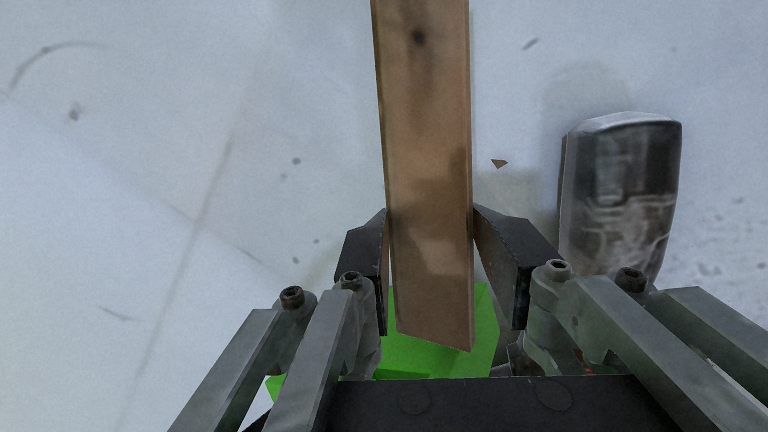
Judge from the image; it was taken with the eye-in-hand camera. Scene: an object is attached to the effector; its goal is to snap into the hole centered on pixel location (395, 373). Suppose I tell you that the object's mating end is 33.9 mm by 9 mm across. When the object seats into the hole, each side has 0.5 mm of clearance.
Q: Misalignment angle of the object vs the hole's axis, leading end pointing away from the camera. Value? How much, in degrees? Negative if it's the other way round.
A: 3
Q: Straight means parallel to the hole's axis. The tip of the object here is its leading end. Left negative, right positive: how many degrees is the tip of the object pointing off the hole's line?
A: -13°
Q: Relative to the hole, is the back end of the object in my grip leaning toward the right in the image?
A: Yes
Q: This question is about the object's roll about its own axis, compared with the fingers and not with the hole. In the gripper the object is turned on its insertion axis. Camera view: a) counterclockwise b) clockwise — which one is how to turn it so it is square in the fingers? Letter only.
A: a
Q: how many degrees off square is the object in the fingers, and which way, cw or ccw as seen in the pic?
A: 26° cw
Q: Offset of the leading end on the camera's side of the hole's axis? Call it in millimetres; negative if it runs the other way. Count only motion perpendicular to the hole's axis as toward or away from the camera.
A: 7
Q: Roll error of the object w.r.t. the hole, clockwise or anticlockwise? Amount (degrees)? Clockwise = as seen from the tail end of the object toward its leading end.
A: 0°
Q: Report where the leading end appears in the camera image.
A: (434, 338)
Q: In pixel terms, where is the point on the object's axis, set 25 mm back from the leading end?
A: (432, 285)
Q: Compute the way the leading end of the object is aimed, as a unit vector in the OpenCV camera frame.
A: [0.08, 0.97, 0.21]
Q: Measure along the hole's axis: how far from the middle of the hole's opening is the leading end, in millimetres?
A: 15 mm
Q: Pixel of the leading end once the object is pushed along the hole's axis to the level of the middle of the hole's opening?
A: (443, 367)
